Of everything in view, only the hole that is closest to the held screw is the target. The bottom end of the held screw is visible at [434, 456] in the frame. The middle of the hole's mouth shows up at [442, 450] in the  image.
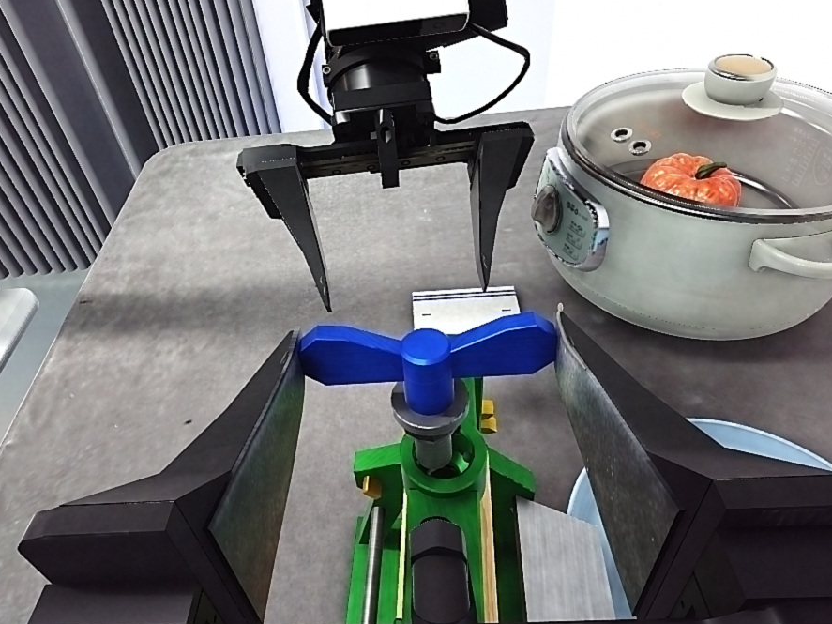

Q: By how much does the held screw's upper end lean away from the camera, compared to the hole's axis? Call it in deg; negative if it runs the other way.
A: 5
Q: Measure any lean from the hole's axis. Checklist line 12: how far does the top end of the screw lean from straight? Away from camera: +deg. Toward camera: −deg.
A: 5°
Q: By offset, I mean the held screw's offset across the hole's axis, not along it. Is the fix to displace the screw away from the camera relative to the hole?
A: Yes
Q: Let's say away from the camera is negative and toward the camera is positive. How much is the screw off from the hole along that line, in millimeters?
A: +3 mm
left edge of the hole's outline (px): [413, 450]
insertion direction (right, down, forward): [0.08, 0.74, 0.66]
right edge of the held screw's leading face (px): [452, 456]
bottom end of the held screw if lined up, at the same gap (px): [442, 448]
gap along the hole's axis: 0.1 cm
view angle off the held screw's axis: 36 deg
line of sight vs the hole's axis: 31 deg
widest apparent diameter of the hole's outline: 59 px
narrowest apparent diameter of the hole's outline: 52 px
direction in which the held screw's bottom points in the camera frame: [0.10, 0.80, 0.59]
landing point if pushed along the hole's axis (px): [434, 458]
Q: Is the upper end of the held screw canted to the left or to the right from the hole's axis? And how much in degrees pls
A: 1 deg left
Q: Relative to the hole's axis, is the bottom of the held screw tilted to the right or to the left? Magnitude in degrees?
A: 1 deg right
